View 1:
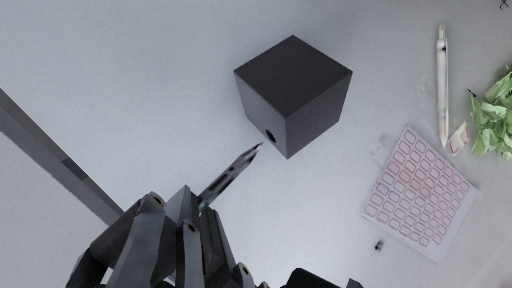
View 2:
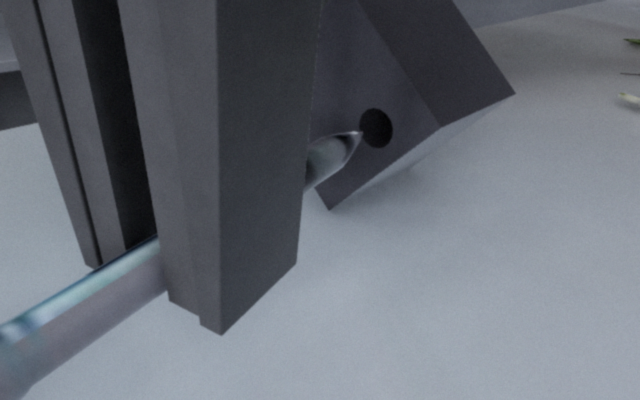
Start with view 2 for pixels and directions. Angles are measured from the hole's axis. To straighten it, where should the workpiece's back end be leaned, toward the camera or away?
It should be leaned away from the camera.
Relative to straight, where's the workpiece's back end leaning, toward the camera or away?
It's leaning toward the camera.
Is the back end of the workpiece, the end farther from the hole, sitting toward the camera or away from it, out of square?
Toward the camera
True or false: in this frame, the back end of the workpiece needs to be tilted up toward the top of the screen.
True
